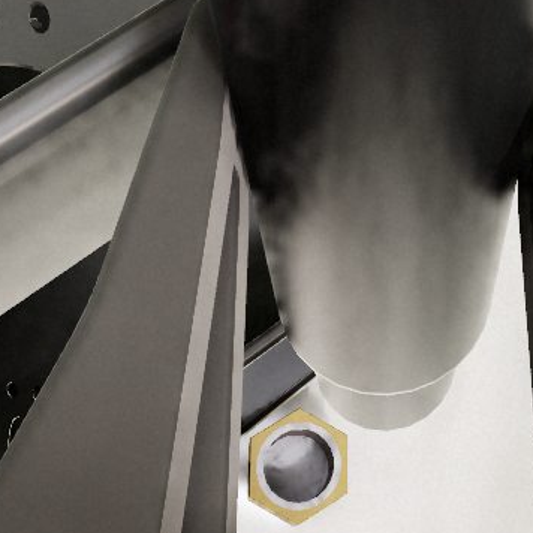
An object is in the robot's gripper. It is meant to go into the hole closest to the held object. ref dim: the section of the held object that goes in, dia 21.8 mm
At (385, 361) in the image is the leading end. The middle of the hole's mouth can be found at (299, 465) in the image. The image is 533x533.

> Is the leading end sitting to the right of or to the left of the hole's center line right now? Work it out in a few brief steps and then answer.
Leading end at (385, 361), hole at (299, 465)
Gap along the axis ≈ 309.9 mm
Pushed straight in, it lands at (293, 465)
Its miss has a component of 5.2 px to the left
Scale that way ≈ 2.72 px/mm
Offset = 5.2 / 2.72 = 1.9 mm
=> Left

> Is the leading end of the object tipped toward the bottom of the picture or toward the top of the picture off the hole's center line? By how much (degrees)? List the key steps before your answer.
Leading end at (385, 361)
50 mm back along its center line: (384, 243)
If it were straight, that would be at (431, 309)
The difference has a component of 65.7 px toward the top of the picture
At about 8.36 px/mm, that's 65.7 / 8.36 = 7.9 mm
Its tail end leans asin(7.9 / 50) = 9° that way, so its leading end points toward the bottom of the picture
=> 9 degrees down

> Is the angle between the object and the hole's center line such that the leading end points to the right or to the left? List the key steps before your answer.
Leading end at (385, 361)
50 mm back along its center line: (384, 243)
If it were straight, that would be at (431, 309)
The difference has a component of 47.5 px to the left
At about 8.31 px/mm, that's 47.5 / 8.31 = 5.7 mm
Its tail end leans asin(5.7 / 50) = 7° that way, so its leading end points to the right
=> Right
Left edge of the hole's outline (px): (263, 465)
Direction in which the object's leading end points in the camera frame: [-0.07, 0.50, 0.86]
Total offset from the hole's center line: 1.9 mm
